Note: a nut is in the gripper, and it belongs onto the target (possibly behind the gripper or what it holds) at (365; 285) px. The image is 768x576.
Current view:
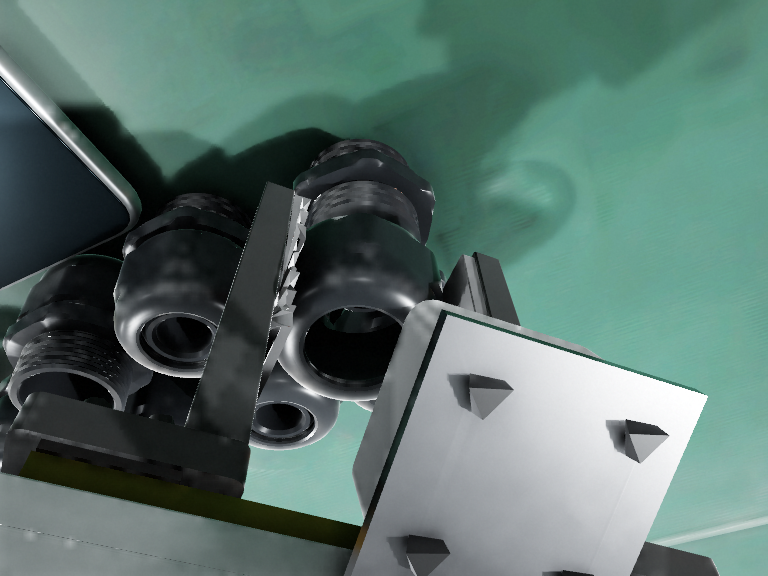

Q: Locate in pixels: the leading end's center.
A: [356, 280]
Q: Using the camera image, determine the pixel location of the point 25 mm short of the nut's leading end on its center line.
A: [356, 345]
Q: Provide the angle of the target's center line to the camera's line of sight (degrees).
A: 44.1 deg
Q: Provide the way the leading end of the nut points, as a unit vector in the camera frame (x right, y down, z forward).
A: [-0.03, -0.58, 0.81]
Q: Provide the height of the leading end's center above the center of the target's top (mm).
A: 5.2 mm
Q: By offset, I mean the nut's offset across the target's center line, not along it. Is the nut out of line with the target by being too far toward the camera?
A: Yes
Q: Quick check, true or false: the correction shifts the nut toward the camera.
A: False
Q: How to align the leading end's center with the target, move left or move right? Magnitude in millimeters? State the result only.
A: Right, 2.2 mm
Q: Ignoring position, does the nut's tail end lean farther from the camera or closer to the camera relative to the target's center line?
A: Closer
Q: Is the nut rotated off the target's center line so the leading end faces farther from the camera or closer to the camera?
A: Farther
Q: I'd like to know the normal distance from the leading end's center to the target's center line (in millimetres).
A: 7.5 mm
